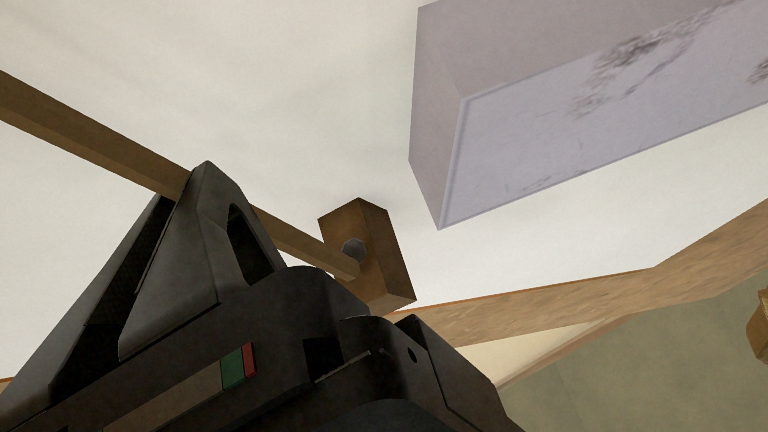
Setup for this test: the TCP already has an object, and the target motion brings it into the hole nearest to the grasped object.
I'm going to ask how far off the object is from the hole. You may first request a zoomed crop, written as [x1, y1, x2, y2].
[290, 210, 400, 320]
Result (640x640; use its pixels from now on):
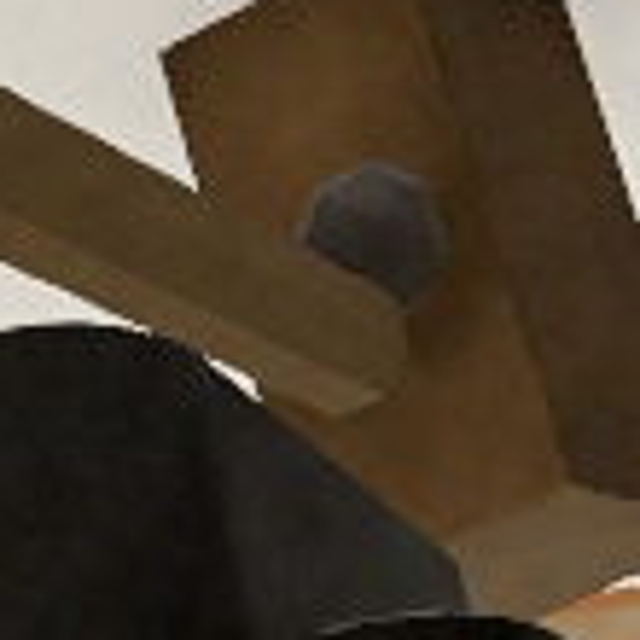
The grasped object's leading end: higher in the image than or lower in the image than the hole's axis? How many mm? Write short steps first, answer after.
Leading end at (344, 347), hole at (367, 247)
Gap along the axis ≈ 6.2 mm
Pushed straight in, it lands at (393, 360)
Its miss has a component of 100.8 px down in the image
Scale that way ≈ 15.45 px/mm
Offset = 100.8 / 15.45 = 6.5 mm
Answer: lower, 6.5 mm
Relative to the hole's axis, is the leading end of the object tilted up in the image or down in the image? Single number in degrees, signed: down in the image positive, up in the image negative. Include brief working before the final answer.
Leading end at (344, 347)
30 mm back along its center line: (101, 225)
If it were straight, that would be at (73, 272)
The difference has a component of 52.4 px up in the image
At about 17.63 px/mm, that's 52.4 / 17.63 = 3.0 mm
Its rear end leans asin(3.0 / 30) = 6° that way, so its leading end points down in the image
Answer: 6
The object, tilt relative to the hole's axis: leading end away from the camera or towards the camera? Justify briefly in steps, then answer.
If it were straight, the object would be seen about 32° from end-on
It's seen about 31° from end-on
Its rear end leans 32 - 31 = 1° towards the camera, so its leading end points away from the camera
Answer: away
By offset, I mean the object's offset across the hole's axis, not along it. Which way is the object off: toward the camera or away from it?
Toward the camera, 4.4 mm.
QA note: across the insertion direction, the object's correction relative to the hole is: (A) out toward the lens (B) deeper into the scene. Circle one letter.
B
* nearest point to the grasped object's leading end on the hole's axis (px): (318, 232)
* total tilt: 6°
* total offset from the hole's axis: 7.8 mm
